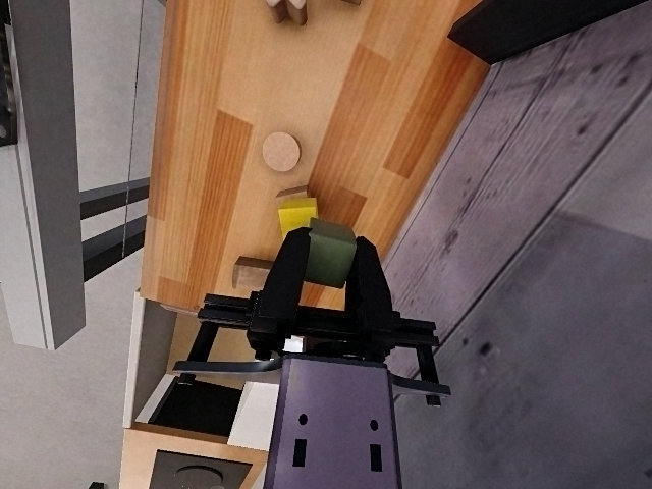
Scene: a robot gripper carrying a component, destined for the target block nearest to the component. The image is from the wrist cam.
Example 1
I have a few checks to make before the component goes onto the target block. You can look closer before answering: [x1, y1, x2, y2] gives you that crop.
[250, 130, 420, 300]
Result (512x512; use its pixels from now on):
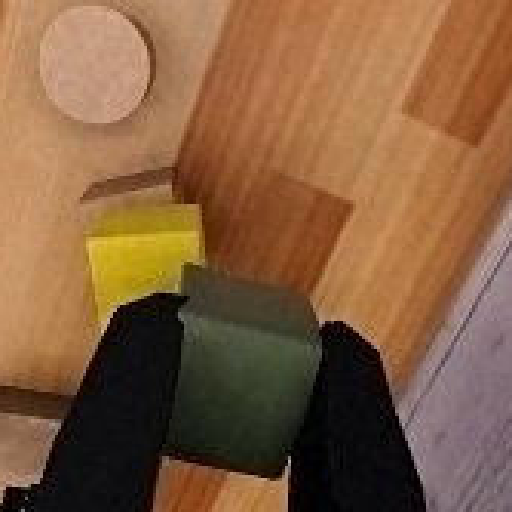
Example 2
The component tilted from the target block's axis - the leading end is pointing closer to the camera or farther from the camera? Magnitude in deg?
0°
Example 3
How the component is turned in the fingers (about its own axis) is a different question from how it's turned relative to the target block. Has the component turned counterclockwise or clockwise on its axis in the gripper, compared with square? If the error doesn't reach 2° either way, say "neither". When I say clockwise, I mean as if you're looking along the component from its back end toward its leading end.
Clockwise
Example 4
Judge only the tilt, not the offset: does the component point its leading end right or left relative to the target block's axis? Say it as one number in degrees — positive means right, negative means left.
0
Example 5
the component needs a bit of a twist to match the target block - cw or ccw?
ccw
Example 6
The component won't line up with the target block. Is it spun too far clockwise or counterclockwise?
It's spun 20° too far clockwise.
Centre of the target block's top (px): [149, 290]
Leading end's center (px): [228, 338]
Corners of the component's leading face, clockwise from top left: [182, 258], [310, 292], [268, 410], [149, 382]
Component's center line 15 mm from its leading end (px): [230, 371]
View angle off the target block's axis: 21°
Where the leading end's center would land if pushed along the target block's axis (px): [224, 287]
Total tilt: 1°
